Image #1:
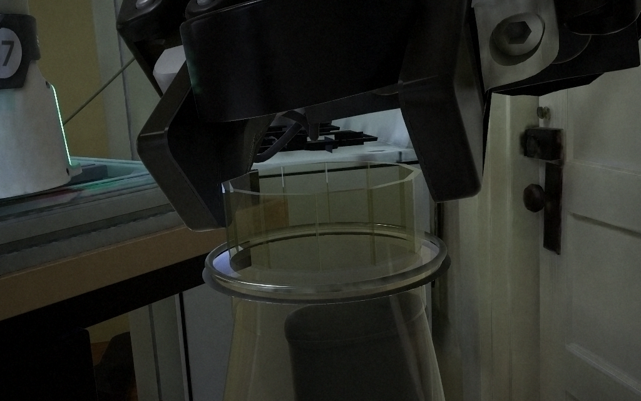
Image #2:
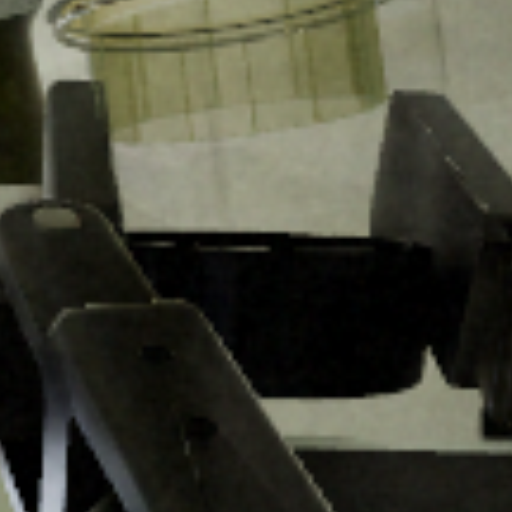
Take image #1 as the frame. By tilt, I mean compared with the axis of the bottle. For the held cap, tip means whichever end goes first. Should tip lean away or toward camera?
toward
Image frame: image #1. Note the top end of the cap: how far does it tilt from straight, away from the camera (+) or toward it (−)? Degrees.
-3°
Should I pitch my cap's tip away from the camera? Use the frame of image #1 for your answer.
No.
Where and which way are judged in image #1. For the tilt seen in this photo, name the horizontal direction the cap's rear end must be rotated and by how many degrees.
Right, 10°
